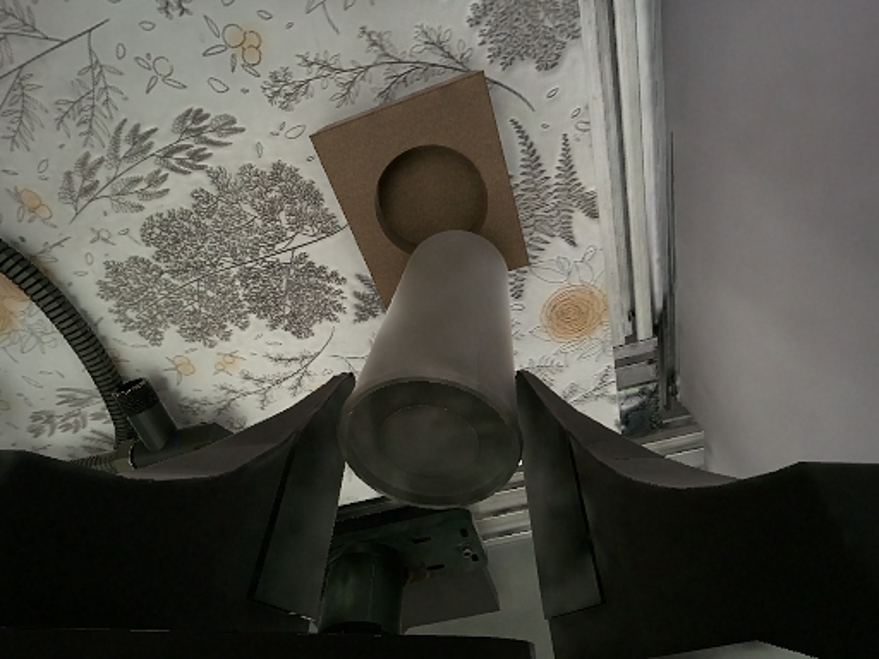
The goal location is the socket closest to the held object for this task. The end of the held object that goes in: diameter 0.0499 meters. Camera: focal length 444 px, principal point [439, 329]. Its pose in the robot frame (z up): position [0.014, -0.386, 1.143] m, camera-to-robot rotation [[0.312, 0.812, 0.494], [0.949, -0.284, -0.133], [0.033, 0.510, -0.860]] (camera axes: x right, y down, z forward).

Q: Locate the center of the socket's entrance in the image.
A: [431, 205]

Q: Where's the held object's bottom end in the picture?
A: [456, 278]

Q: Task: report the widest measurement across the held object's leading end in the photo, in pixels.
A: 101 px

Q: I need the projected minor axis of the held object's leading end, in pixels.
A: 92 px

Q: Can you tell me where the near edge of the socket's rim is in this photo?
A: [423, 145]

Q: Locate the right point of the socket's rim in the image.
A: [488, 197]

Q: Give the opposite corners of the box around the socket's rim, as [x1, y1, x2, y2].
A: [374, 145, 488, 258]

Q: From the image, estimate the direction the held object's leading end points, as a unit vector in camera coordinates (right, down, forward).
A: [0.10, -0.51, 0.85]

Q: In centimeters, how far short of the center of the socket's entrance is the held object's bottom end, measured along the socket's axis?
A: Can't tell exactly from this far: about 0 to 1.5 cm. A closer look would help.

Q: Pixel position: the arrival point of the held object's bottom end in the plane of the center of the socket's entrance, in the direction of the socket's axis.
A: [456, 272]

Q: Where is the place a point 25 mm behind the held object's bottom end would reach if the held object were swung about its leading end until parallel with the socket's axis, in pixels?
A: [460, 301]

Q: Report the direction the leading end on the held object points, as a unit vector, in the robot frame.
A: [0.04, 0.13, -0.99]

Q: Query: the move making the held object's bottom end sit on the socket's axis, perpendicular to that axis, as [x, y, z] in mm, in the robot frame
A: [-36.0, -0.8, 0.0]

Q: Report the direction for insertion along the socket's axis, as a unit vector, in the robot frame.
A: [0.00, 0.00, -1.00]

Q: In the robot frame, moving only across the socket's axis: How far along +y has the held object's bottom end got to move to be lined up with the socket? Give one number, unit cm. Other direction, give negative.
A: -0.1

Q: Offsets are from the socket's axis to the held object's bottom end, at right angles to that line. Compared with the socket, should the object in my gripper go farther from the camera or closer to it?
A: It should go closer to the camera.

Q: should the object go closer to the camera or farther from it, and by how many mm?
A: closer to the camera, 35 mm

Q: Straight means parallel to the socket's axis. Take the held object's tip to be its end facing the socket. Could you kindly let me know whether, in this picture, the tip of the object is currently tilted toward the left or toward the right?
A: The tip is tilted toward the right.

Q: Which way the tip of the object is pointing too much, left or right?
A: It points too much to the right.

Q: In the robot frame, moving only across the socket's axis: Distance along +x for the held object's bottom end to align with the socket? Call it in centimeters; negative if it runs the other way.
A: -3.6
